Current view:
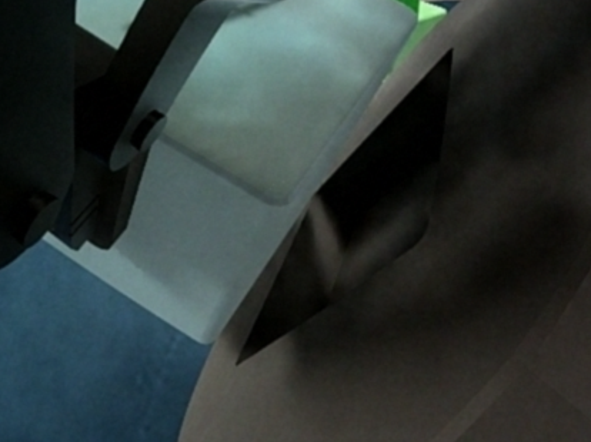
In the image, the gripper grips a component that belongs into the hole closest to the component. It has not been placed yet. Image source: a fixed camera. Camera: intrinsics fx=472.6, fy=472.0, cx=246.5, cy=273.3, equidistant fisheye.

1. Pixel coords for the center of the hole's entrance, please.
(347, 205)
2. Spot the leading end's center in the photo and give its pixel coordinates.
(313, 189)
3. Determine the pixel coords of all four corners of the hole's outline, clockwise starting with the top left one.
(453, 44), (425, 239), (233, 368), (315, 192)
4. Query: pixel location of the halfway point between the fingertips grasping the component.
(179, 105)
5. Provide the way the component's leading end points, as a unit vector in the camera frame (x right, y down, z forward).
[0.84, 0.55, -0.04]
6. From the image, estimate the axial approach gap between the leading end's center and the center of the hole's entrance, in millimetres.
10.2
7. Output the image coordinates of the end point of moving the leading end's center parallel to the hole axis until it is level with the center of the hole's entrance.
(348, 213)
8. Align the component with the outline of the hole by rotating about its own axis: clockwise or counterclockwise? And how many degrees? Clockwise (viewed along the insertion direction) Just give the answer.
7° counterclockwise
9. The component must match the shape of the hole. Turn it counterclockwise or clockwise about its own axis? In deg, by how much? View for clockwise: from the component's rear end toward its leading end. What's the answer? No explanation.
7° counterclockwise
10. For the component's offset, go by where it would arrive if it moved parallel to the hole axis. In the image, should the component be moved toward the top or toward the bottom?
Top
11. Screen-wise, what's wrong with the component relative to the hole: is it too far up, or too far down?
It's too far down on the screen.
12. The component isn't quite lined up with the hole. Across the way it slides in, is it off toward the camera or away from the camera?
toward
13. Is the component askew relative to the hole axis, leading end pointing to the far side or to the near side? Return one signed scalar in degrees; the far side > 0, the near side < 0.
-10
